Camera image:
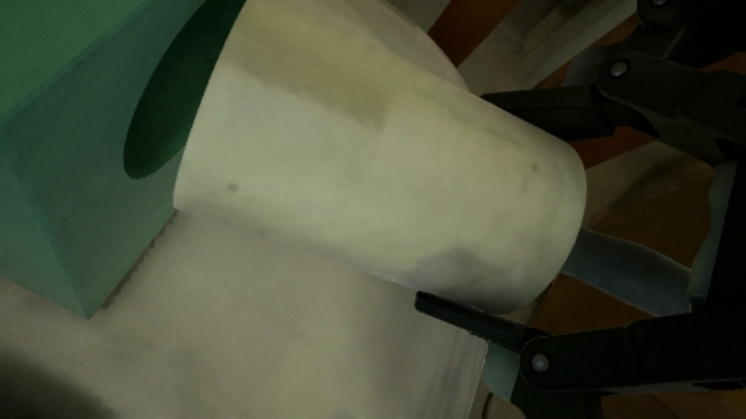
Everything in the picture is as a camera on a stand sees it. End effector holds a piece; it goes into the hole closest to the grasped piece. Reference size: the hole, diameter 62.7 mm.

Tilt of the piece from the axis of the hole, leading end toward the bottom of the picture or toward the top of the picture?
Down
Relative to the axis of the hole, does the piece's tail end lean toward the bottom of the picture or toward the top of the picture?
Up
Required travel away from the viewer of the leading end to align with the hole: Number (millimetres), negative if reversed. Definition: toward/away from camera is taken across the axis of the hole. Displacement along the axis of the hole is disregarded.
+5.0
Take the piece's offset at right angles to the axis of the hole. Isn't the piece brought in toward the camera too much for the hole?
Yes
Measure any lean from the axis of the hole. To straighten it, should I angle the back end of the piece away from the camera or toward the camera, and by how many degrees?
Toward the camera, 7 degrees
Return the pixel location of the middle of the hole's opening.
(197,83)
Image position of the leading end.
(216,100)
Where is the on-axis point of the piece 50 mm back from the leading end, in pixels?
(380,169)
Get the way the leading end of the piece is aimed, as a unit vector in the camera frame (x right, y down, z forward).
[-0.89, -0.35, -0.29]
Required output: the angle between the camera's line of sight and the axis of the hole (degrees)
75°
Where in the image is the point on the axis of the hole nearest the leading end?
(222,99)
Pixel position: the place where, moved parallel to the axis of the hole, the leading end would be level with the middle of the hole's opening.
(190,83)
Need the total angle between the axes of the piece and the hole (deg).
12°
